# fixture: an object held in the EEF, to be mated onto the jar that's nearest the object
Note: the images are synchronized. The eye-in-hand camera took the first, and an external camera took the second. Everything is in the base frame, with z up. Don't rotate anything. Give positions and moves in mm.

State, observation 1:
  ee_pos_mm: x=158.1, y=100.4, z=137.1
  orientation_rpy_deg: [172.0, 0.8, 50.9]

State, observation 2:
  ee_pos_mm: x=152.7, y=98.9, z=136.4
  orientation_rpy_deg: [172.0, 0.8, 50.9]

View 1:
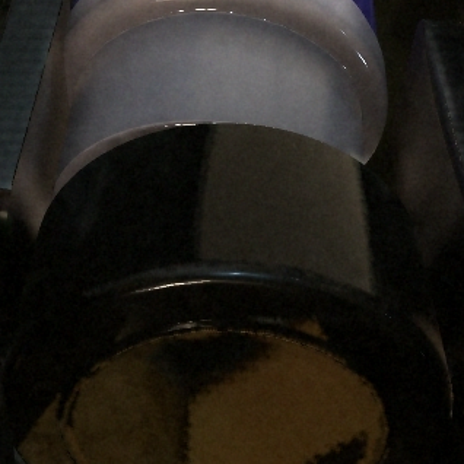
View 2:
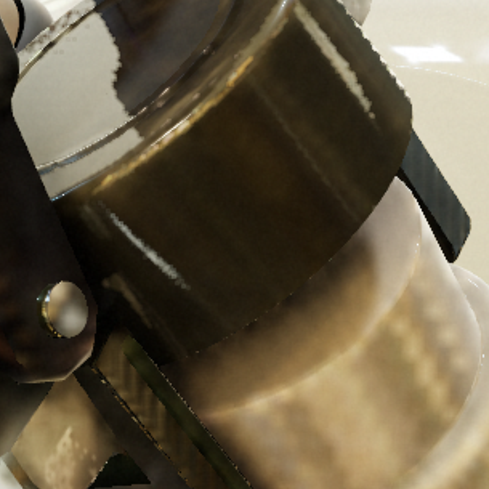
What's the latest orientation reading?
[172.0, 0.8, 50.9]

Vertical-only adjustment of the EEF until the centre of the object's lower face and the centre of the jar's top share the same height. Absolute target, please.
x=152.7, y=98.9, z=130.0
